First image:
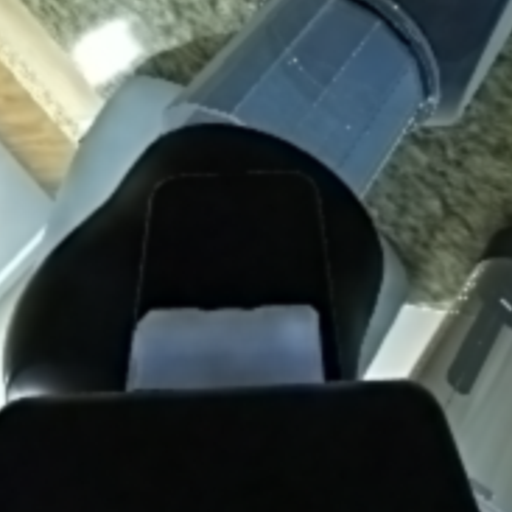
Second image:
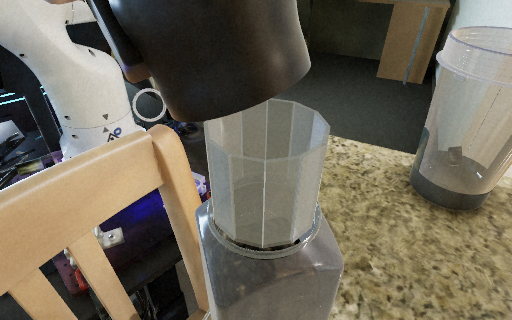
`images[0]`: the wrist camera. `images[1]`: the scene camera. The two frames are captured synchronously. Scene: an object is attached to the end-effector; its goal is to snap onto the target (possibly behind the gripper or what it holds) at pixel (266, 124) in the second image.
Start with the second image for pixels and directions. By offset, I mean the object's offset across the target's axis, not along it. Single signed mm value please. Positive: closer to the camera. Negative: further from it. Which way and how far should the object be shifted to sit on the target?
6.4

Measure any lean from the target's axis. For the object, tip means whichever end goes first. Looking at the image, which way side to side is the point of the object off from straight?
Right

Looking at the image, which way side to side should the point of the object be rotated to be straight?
Left

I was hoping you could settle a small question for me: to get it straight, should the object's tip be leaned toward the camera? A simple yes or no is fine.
No

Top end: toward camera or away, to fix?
toward
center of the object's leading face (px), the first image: (249, 235)
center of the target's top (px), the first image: (242, 183)
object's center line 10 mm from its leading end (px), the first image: (226, 279)
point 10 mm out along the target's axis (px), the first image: (210, 222)
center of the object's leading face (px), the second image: (238, 85)
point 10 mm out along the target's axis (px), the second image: (267, 95)
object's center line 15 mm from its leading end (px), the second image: (220, 38)
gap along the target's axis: 0.0106 m
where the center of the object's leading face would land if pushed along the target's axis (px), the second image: (239, 115)
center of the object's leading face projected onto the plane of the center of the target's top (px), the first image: (283, 190)

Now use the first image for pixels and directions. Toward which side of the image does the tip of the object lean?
Left

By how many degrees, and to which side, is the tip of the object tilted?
6° to the left
